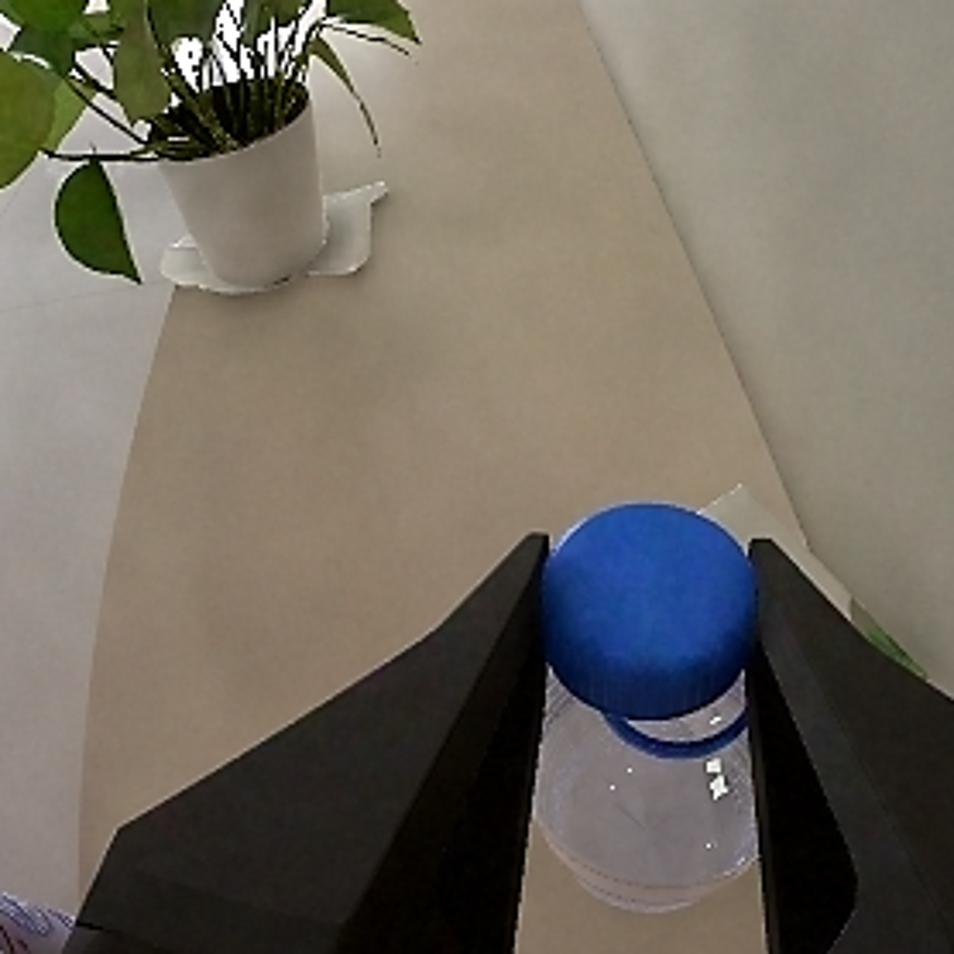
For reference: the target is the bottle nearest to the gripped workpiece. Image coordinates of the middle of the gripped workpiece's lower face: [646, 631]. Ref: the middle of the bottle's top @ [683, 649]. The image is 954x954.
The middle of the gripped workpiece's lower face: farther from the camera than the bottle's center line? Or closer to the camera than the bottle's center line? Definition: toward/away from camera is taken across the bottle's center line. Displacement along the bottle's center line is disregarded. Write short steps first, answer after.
Leading end at [646, 631], bottle at [683, 649]
Gap along the axis ≈ 15.1 mm
Pushed straight on, it lands at [644, 669]
Its miss has a component of 24.2 px closer to the camera
Scale that way ≈ 5.65 px/mm
Offset = 24.2 / 5.65 = 4.3 mm
Final answer: closer

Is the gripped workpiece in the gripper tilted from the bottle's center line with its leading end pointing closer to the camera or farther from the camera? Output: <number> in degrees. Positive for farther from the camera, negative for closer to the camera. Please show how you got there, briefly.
Leading end at [646, 631]
10 mm back along its center line: [648, 591]
If it were straight, that would be at [649, 601]
The difference has a component of 10.2 px farther from the camera
At about 6.66 px/mm, that's 10.2 / 6.66 = 1.5 mm
Its top leans asin(1.5 / 10) = 9° that way, so its leading end points closer to the camera
Final answer: -9

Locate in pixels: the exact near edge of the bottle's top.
[674, 723]

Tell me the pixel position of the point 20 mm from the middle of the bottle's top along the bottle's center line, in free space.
[693, 595]

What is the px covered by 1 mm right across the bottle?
6.2
